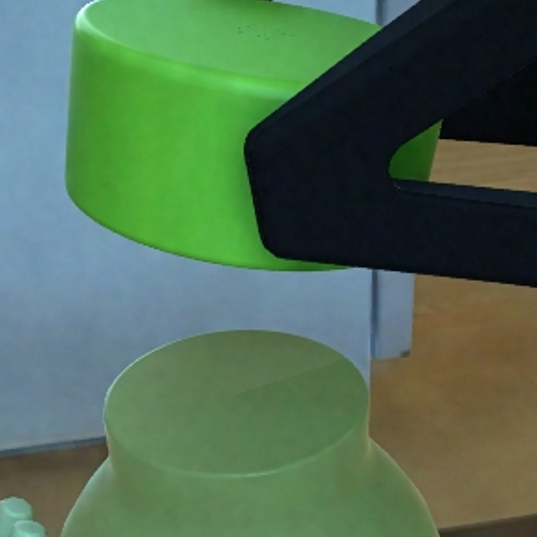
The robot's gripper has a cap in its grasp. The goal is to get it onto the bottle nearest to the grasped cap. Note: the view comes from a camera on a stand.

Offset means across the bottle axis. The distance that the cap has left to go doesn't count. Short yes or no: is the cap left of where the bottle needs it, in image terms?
No

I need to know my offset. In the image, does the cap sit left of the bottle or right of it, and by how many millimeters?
Right of it, 2.7 mm

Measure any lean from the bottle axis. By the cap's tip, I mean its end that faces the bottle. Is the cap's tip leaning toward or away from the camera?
It's leaning toward the camera.

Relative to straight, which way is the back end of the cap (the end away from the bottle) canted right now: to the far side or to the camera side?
Far side

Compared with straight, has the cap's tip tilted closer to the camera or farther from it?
Closer to the camera.

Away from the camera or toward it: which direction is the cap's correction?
Away from the camera.

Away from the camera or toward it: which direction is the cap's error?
Toward the camera.

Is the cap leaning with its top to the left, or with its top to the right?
Top to the right

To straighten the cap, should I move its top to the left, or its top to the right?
Top to the left

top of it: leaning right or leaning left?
right
